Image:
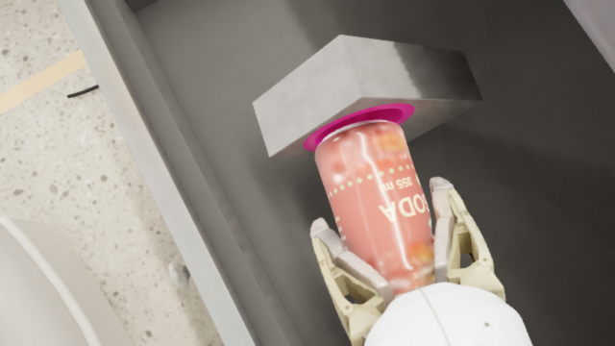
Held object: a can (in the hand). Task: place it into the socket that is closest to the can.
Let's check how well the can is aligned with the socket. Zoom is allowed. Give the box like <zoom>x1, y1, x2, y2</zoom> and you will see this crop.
<zoom>230, 26, 550, 346</zoom>
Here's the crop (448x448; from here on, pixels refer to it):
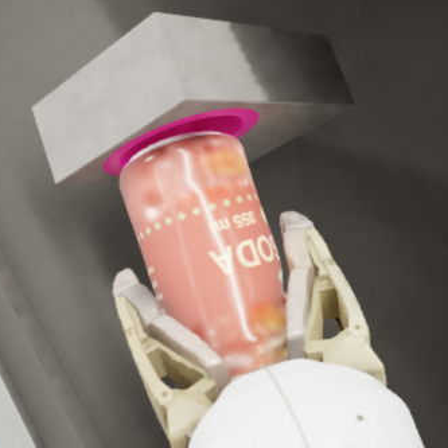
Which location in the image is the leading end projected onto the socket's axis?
(181, 143)
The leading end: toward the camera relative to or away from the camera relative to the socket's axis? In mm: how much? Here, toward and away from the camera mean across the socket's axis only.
Hard to tell from this view: somewhere between 3 mm toward and 9 mm away. A closer look or another angle would help.
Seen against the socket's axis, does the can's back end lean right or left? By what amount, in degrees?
0 degrees
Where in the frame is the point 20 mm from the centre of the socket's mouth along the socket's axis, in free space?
(193, 179)
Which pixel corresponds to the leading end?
(174, 148)
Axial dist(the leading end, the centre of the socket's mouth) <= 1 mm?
yes
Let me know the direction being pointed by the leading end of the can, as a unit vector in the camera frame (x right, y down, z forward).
[-0.30, -0.93, 0.22]
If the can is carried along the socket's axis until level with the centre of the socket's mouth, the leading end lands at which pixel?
(174, 148)
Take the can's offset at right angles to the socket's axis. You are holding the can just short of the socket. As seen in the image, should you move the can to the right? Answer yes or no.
Yes
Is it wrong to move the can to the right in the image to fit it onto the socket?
No
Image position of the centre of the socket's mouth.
(181, 143)
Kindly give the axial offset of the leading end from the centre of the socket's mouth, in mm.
0 mm
